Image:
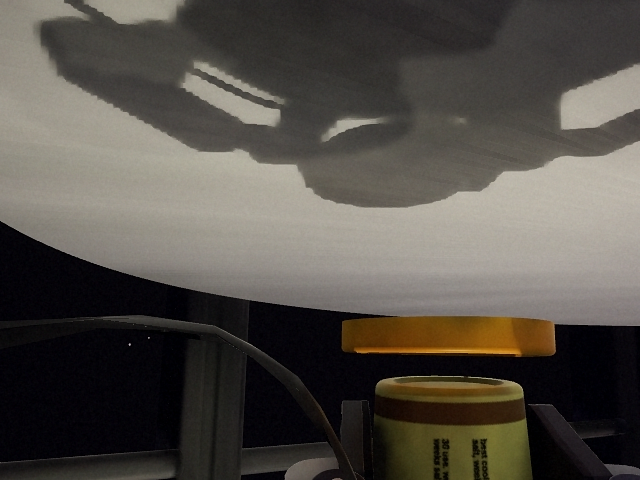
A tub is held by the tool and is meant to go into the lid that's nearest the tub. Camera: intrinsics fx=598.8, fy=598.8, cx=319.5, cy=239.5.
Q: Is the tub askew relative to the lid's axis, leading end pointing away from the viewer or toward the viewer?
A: Toward

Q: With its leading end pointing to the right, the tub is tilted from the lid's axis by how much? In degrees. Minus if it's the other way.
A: -1

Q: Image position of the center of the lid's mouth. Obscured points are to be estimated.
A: (445,353)

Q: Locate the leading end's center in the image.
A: (447,381)

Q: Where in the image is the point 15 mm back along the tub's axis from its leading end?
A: (449,440)

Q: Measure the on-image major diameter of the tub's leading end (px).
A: 146

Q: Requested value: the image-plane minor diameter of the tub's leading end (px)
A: 14

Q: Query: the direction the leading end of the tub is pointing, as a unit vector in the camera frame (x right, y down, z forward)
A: [0.00, -0.99, 0.14]

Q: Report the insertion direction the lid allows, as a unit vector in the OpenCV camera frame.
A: [0.03, -0.98, 0.20]

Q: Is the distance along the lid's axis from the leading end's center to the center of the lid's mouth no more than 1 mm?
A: No

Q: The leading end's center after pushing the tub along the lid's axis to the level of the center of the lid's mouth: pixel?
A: (446,354)

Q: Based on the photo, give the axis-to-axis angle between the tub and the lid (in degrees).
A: 4
